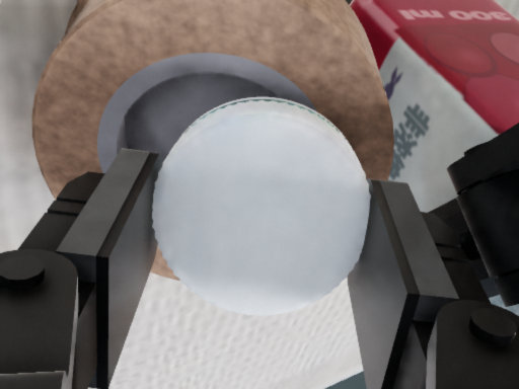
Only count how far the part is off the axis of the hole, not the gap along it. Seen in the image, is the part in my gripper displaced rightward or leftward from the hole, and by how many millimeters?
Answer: Rightward, 10.3 mm
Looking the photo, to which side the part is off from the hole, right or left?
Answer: Right
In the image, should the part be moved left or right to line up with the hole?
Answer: Left
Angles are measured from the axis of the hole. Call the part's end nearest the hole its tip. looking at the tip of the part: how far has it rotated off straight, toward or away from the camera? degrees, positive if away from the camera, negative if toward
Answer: +19°
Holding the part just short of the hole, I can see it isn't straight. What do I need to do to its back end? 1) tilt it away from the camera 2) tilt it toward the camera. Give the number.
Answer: 1
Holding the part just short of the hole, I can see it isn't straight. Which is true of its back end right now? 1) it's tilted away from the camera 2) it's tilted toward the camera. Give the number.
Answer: 2
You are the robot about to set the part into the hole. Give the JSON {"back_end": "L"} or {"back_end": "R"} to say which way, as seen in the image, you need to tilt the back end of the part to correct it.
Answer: {"back_end": "R"}
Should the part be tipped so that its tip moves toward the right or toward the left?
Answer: Its tip should move toward the left.
